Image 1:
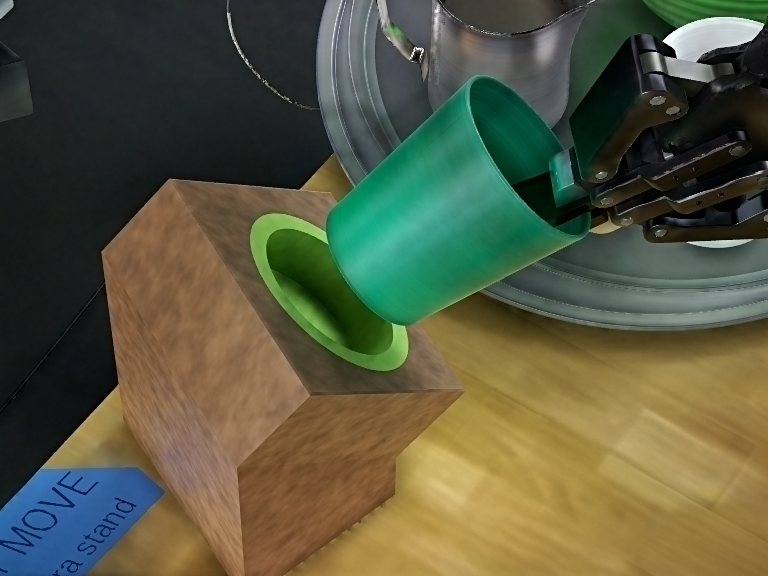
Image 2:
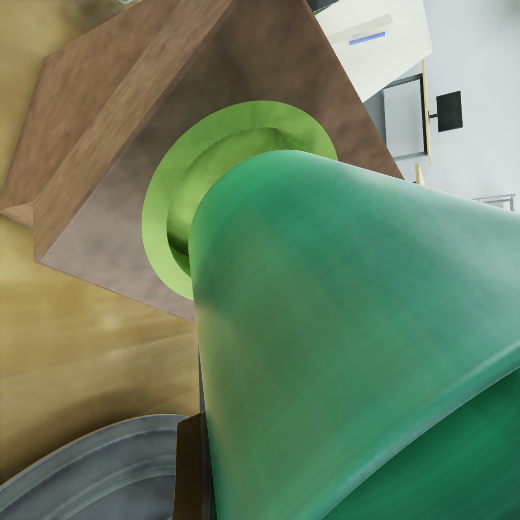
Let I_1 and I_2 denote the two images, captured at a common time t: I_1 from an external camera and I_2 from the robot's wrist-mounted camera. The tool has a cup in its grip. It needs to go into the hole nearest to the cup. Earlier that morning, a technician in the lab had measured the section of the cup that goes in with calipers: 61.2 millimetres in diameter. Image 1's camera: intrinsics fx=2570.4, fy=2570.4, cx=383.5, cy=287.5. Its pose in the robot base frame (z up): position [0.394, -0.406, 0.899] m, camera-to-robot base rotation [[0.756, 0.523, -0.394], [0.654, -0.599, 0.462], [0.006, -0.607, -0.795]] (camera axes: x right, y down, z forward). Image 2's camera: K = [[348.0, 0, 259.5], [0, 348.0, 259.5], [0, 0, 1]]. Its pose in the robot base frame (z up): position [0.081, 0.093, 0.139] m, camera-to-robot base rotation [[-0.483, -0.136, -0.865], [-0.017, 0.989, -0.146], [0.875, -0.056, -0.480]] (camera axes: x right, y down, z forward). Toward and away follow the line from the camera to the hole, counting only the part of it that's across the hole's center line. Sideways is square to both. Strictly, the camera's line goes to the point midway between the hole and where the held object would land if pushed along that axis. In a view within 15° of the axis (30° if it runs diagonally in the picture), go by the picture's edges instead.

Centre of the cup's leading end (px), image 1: (370, 267)
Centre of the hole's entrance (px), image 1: (330, 291)
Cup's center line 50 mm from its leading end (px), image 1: (465, 201)
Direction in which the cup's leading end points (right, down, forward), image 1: [-0.75, 0.52, 0.41]
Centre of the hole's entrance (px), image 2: (253, 217)
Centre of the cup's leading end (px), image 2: (273, 235)
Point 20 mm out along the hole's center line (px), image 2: (280, 243)
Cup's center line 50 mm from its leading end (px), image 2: (360, 341)
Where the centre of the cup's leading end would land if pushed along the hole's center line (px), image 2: (245, 208)
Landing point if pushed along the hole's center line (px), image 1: (336, 301)

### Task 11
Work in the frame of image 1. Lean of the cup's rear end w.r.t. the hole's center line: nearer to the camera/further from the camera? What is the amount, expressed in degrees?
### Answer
0 degrees

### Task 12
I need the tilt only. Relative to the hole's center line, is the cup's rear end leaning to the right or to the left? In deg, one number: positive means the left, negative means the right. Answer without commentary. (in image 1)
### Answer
-9

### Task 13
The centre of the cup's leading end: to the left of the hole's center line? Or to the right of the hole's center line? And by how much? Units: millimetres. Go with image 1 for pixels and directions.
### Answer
Right, 4.8 mm

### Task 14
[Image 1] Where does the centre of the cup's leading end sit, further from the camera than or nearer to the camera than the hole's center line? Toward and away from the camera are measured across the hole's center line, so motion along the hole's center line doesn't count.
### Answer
Nearer

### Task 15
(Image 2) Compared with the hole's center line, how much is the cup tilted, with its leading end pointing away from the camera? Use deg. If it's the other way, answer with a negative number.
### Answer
8

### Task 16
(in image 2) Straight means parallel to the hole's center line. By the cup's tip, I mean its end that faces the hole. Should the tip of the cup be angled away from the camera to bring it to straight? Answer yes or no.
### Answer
no

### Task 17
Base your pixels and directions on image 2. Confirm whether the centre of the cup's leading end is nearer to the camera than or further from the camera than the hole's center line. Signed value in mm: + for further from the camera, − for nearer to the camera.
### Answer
-5.7

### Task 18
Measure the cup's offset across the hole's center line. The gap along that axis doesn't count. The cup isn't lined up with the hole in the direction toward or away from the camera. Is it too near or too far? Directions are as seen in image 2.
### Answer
Too near
